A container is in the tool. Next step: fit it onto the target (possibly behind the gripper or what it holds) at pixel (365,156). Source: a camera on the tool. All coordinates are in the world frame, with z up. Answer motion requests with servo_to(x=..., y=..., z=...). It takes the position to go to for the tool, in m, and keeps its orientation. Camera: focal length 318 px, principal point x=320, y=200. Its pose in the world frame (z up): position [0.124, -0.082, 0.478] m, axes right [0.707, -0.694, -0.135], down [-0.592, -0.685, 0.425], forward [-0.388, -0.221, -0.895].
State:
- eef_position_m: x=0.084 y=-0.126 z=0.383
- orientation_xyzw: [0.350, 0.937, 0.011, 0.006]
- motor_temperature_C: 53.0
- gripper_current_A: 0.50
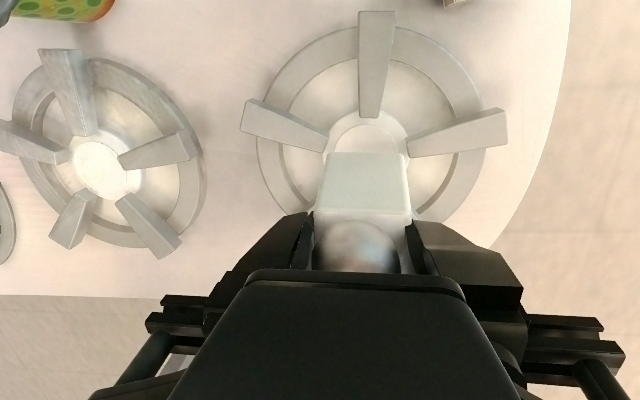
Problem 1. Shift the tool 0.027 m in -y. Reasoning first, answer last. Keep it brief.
Now at x=0.084 y=-0.126 z=0.383
Move by x=0.000 y=-0.027 z=0.000
x: 0.084 + 0.000 = 0.084
y: -0.126 - 0.027 = -0.153
z: 0.383 + 0.000 = 0.383
Final answer: servo_to(x=0.084, y=-0.153, z=0.383)
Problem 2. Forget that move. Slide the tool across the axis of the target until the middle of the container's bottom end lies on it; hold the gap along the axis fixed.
servo_to(x=0.088, y=-0.123, z=0.383)
